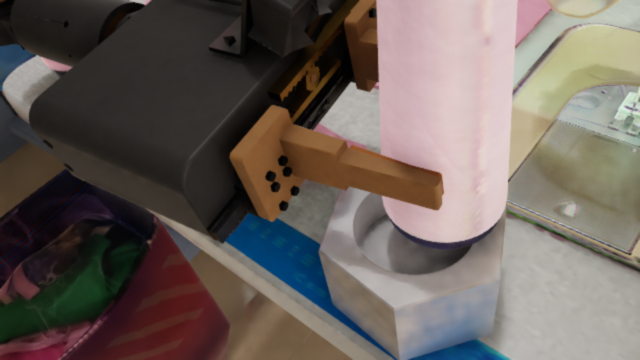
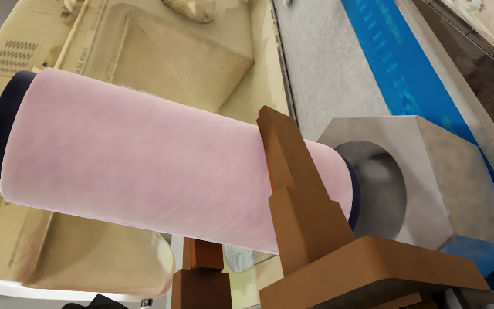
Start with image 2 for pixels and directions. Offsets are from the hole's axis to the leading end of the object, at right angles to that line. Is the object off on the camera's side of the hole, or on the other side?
the other side

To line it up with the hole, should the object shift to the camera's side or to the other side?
the camera's side

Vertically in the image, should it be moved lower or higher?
Higher

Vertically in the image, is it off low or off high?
Low

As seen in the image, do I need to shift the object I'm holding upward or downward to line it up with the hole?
upward
